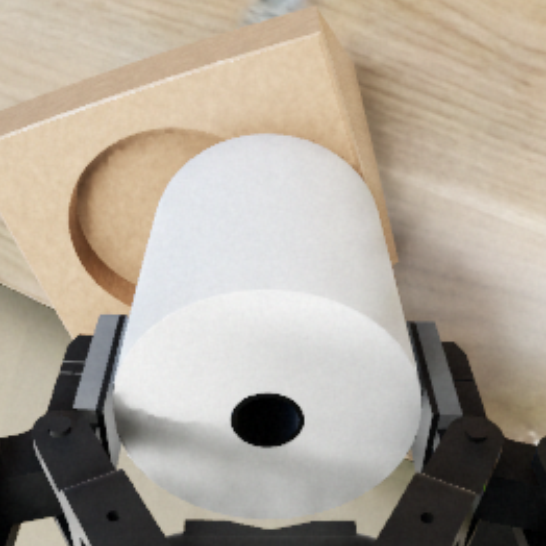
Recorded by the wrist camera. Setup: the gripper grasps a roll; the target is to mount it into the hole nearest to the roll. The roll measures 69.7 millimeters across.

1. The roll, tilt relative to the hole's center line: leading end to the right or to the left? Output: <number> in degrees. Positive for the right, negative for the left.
+1

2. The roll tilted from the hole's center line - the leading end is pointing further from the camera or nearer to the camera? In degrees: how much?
further, 3 degrees

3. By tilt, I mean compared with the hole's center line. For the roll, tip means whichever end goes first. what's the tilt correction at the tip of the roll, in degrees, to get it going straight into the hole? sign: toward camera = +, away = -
+3°

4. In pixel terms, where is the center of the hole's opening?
(178, 230)

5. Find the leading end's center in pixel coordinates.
(267, 239)

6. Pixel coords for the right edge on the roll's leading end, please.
(378, 249)

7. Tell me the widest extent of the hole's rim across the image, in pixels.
223 px

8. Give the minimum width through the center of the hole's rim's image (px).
189 px

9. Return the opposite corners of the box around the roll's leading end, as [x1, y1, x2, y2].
[154, 133, 379, 330]

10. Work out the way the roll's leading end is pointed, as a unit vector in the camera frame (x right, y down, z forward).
[-0.10, -0.52, 0.85]

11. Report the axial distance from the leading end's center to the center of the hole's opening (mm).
4.9 mm

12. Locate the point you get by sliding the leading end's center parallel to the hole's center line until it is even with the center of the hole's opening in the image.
(267, 230)

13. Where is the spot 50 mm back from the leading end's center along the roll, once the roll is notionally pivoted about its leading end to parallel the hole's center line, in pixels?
(267, 346)
